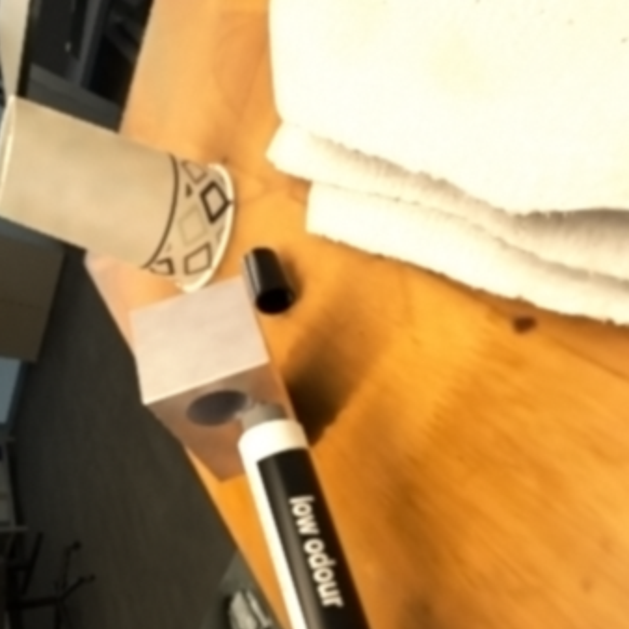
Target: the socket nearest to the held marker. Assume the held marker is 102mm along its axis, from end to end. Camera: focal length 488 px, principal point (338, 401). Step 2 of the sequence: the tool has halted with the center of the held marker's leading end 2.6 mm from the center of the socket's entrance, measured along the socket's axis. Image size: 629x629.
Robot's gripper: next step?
Swing the held marker's rear end 7 degrees towards the camera, pivoting on its leading end. Shift the held marker 0.012 m left and 0.002 m away from the camera. Then guide it straight in.
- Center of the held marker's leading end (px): (259, 401)
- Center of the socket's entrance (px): (219, 408)
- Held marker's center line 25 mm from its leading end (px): (284, 479)
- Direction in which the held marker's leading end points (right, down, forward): [-0.34, -0.86, 0.37]
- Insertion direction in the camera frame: [-0.32, -0.81, 0.48]
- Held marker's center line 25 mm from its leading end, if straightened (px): (282, 476)
